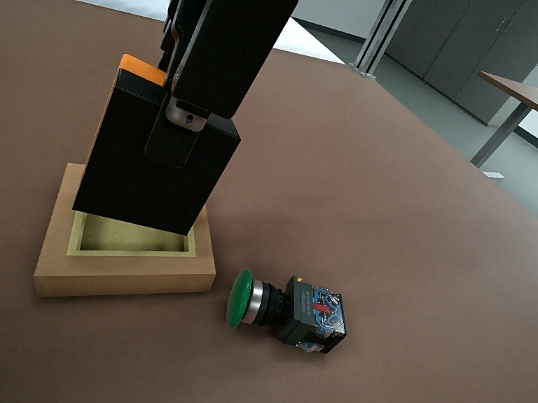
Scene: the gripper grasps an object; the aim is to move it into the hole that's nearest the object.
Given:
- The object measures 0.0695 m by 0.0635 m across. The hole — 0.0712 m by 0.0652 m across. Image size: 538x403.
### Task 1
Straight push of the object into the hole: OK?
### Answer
Not yet. Tilt the object's top 14° left and 7° to the near side, pivoting on its leading end. Shift the object 2.9 mm right and 2.0 mm to the far side. Then slide it straight in.
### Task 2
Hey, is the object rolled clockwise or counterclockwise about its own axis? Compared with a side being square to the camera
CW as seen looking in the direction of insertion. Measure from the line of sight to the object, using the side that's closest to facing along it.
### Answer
counterclockwise
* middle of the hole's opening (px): [137, 216]
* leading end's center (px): [135, 194]
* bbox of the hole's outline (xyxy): [75, 183, 189, 251]
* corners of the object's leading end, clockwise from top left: [87, 155], [180, 184], [186, 236], [71, 210]
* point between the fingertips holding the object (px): [157, 140]
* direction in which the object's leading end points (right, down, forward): [-0.51, 0.75, 0.42]
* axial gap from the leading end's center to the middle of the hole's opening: 23.2 mm
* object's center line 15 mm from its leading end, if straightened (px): [137, 178]
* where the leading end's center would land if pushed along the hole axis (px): [133, 218]
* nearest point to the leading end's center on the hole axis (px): [140, 193]
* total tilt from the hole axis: 16°
